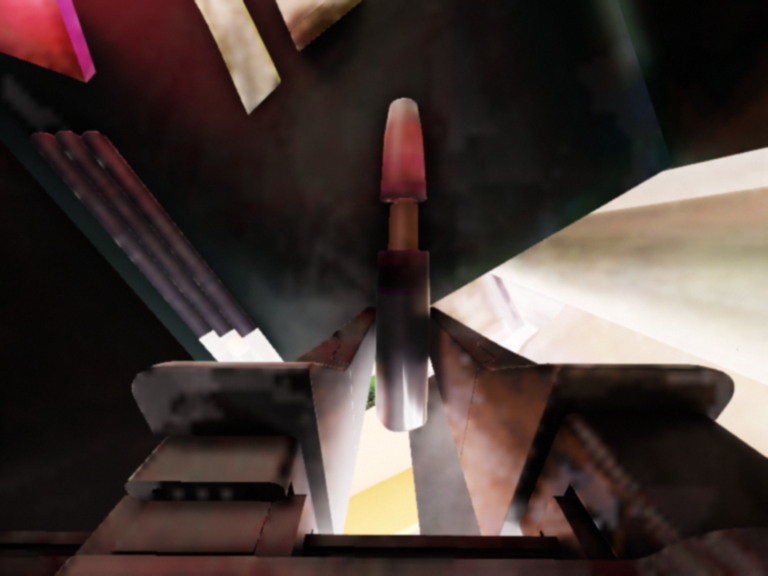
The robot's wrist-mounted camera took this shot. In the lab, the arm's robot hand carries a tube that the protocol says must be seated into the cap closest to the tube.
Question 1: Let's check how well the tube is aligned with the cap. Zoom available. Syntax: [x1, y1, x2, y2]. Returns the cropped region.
[310, 170, 450, 310]
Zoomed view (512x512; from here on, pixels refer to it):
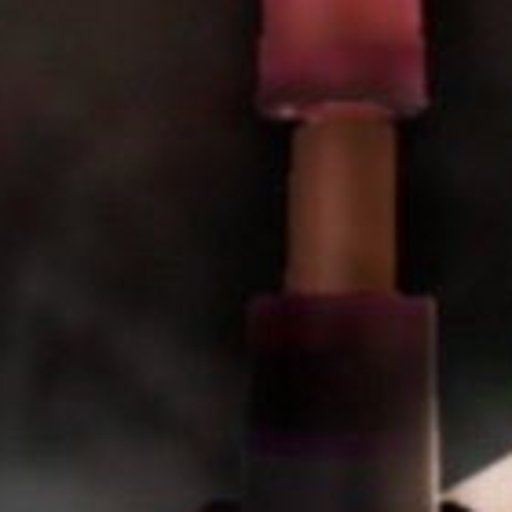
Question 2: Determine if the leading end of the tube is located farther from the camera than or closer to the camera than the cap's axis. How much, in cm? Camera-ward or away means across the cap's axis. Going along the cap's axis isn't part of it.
Can't tell exactly from this view: probably between 1.20 cm closer and 0.10 cm farther. A closer look or another angle would help.
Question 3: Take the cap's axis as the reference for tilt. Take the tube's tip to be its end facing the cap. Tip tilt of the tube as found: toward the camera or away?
As found, the tip is tilted 8° away from the camera.
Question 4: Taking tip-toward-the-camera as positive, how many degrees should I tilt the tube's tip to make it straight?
8 degrees
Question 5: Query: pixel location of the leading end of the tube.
(343, 127)
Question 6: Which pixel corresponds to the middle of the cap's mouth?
(341, 113)
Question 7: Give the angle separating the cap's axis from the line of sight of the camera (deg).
83°
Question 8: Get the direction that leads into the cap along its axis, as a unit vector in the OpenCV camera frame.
[-0.01, -0.98, -0.22]
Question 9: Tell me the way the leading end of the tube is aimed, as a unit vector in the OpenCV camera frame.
[0.01, -1.00, -0.08]
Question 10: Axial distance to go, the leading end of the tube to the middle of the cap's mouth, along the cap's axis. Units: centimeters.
0.18 cm
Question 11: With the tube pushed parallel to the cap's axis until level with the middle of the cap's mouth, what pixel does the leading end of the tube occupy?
(343, 111)
